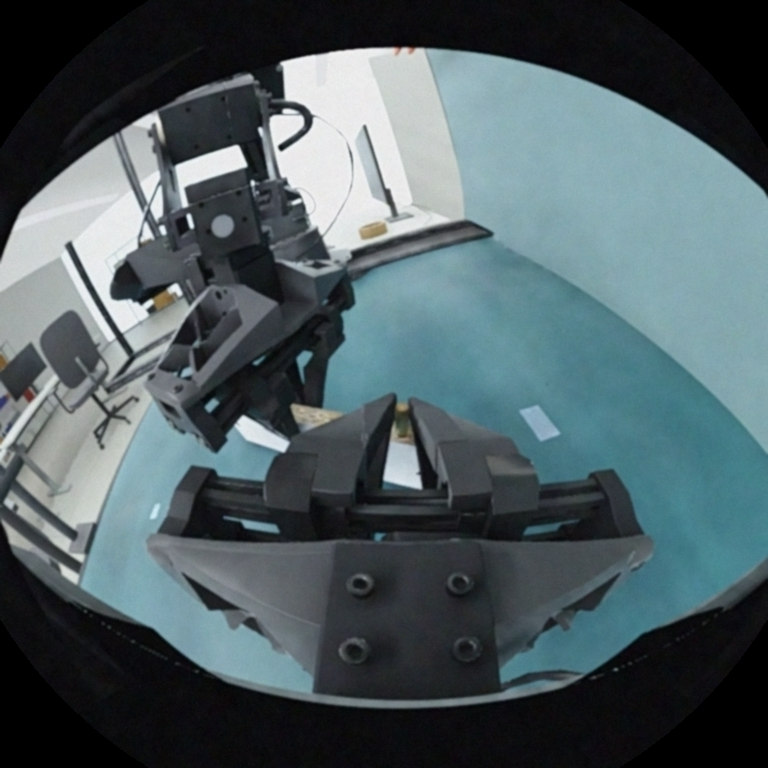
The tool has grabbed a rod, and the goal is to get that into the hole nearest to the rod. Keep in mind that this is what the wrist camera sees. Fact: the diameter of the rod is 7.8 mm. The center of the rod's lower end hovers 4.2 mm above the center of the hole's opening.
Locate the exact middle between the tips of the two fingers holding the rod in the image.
(402, 402)

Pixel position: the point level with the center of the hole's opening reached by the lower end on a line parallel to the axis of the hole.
(403, 435)

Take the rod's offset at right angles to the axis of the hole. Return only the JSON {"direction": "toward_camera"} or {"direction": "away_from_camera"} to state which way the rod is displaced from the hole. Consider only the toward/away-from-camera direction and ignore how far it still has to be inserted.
{"direction": "toward_camera"}

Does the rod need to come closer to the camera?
No.

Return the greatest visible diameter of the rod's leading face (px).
12

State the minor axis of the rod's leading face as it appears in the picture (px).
11

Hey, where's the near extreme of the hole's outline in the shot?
(405, 438)

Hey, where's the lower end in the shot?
(401, 430)

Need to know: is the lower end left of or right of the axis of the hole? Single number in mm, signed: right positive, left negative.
-1

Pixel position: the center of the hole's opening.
(403, 433)

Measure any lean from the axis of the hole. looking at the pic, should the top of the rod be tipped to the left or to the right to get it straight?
left

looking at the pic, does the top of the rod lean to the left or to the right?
right

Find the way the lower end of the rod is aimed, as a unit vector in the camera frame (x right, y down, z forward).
[0.03, 0.63, 0.78]

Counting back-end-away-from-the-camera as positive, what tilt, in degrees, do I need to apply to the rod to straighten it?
14 degrees

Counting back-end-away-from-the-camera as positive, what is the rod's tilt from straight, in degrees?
-14 degrees

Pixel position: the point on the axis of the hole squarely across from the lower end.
(401, 428)

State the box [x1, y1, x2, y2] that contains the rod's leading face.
[395, 425, 407, 436]

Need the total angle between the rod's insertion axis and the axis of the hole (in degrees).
18
